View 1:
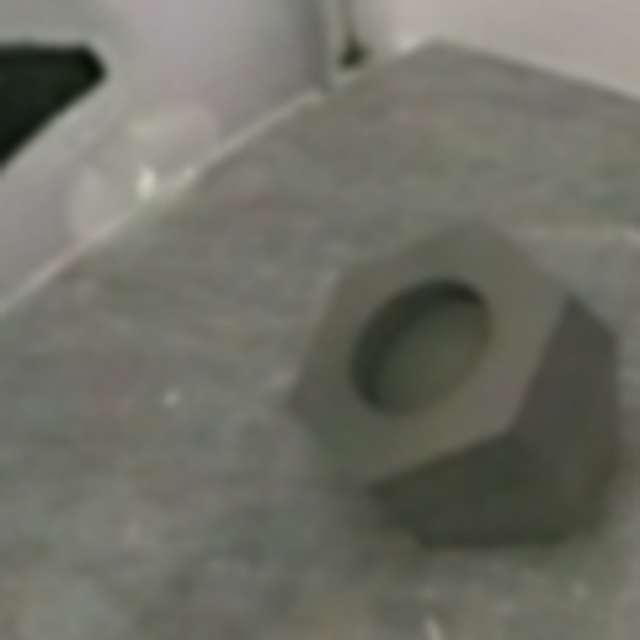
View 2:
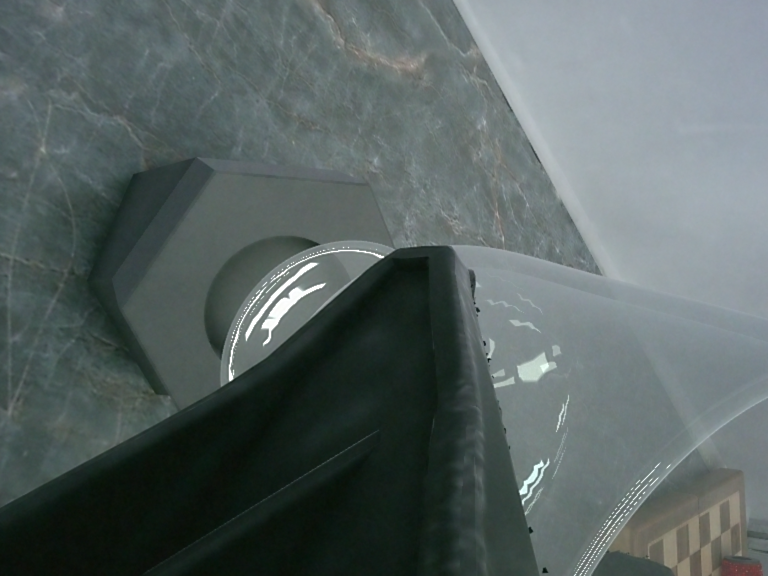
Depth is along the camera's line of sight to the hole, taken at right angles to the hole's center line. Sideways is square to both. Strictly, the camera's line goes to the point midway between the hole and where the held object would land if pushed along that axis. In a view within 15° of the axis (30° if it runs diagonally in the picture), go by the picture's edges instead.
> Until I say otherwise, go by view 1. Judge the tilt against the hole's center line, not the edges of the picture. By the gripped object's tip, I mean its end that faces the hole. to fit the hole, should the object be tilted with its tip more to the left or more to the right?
right
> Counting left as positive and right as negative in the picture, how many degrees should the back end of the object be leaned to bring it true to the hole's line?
5°
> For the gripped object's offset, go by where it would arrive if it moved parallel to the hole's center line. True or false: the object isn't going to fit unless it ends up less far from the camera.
True
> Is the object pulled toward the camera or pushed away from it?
pushed
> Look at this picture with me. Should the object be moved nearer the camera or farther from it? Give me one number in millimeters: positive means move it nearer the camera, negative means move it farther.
+32 mm
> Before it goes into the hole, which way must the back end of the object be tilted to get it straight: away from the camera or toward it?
The back end must be tilted 2° toward the camera.
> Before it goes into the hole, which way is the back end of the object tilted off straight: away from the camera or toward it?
The back end is tilted 2° away from the camera.
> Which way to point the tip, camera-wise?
Away from the camera.
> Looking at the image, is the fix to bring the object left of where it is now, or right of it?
The fix is to bring it right.
